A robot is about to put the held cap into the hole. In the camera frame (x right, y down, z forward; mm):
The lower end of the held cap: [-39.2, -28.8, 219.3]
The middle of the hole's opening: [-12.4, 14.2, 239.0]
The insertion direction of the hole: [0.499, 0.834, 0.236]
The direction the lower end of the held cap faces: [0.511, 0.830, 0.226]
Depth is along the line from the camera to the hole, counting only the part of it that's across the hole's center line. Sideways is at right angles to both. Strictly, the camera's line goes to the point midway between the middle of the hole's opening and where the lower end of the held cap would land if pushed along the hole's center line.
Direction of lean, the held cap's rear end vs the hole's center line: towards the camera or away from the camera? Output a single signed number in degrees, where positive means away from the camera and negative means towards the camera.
1

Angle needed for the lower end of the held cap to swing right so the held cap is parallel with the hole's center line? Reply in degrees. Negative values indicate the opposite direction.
-1

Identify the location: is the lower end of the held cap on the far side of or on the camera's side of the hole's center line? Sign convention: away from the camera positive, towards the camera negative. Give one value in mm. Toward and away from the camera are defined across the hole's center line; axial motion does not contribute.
-7.1

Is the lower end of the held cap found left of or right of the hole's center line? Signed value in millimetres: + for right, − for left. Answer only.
-1.5
